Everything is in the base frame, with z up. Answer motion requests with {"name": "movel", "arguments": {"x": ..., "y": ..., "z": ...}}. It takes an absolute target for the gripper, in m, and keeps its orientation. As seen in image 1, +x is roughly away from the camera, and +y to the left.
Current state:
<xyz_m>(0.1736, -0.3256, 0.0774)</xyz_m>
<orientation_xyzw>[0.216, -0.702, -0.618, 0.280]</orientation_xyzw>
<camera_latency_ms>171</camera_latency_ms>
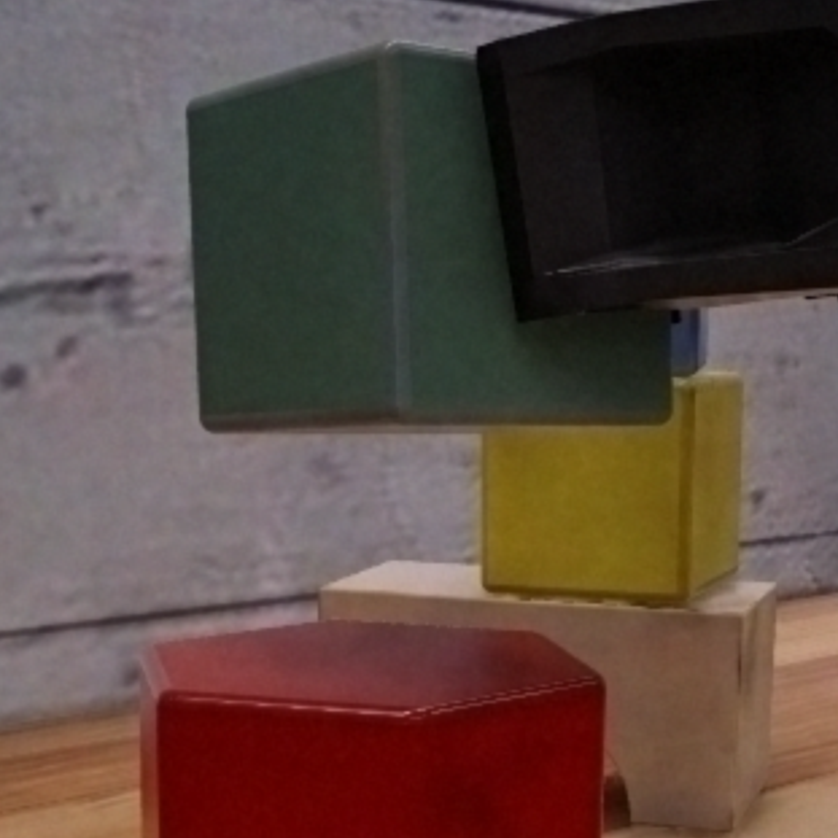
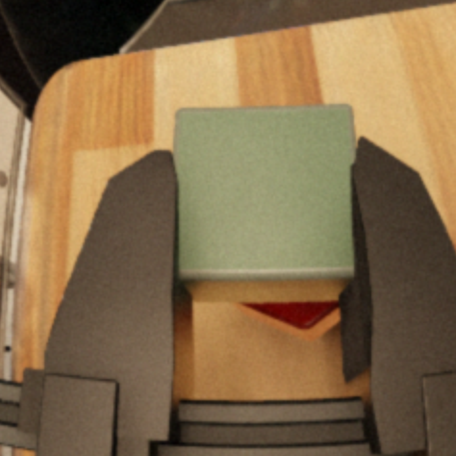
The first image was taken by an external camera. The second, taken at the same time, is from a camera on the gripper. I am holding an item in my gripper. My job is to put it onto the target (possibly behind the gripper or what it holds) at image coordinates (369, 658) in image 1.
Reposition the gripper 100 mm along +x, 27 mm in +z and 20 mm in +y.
{"name": "movel", "arguments": {"x": 0.2736, "y": -0.3056, "z": 0.1044}}

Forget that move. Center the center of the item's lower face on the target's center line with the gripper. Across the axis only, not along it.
{"name": "movel", "arguments": {"x": 0.1742, "y": -0.3201, "z": 0.0774}}
